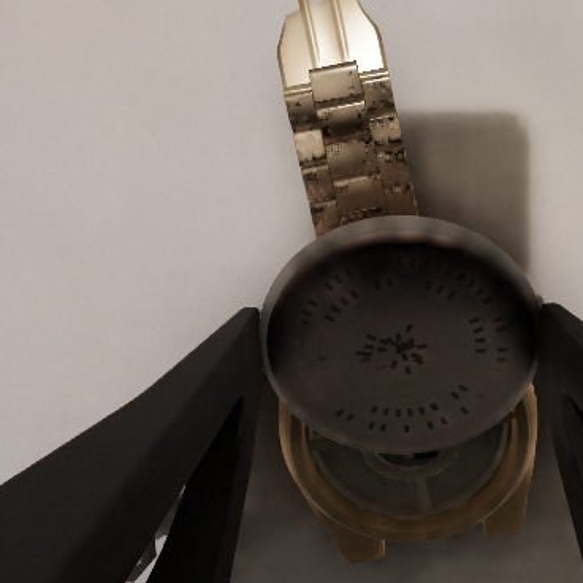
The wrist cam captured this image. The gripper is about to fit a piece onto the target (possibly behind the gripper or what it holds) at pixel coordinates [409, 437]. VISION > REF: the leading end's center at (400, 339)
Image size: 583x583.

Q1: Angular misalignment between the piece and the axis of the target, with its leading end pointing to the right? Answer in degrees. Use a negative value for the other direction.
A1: 1

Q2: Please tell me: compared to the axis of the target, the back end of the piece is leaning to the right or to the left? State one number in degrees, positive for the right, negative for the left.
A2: -1

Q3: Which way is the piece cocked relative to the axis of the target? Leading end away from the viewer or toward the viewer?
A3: Toward

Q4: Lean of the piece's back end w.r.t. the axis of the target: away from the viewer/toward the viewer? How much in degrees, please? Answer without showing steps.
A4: 9° away

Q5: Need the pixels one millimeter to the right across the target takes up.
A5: 4.8

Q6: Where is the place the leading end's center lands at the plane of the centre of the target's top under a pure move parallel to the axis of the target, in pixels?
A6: (398, 312)

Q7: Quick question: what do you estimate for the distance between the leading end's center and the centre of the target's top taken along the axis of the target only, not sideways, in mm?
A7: 10

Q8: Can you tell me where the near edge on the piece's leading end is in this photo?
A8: (389, 214)

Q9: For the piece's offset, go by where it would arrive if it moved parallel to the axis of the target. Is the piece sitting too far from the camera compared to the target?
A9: No

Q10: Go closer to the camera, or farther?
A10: Farther.

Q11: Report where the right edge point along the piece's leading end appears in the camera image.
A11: (542, 331)
